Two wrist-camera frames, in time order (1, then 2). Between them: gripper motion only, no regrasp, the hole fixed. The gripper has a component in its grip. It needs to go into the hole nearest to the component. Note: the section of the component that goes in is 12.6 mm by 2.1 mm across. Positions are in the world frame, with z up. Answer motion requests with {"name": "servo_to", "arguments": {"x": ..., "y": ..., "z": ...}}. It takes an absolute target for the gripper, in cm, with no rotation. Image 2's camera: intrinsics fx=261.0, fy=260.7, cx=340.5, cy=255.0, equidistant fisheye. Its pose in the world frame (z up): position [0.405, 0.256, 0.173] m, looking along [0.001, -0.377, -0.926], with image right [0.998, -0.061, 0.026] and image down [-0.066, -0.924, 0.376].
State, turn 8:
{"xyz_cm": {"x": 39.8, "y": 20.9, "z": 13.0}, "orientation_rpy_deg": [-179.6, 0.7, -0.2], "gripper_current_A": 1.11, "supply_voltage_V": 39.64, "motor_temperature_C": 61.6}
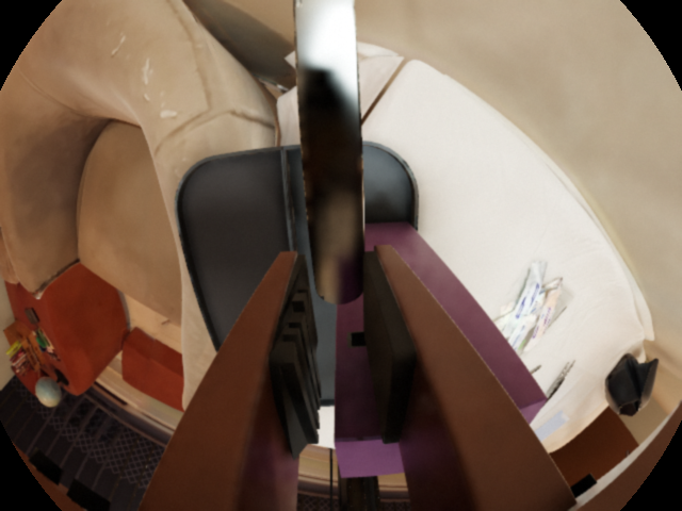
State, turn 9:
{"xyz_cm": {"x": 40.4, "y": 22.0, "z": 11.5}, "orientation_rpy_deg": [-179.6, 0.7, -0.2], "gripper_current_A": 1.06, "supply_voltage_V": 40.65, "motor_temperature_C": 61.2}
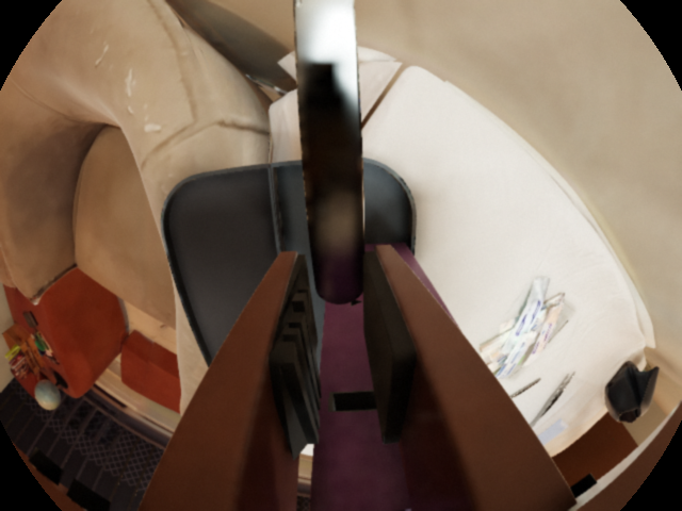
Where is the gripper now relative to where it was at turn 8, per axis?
{"x": 0.6, "y": 1.1, "z": -1.5}
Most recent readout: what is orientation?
[-179.6, 0.7, -0.2]
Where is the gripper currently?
{"x": 40.4, "y": 22.0, "z": 11.5}
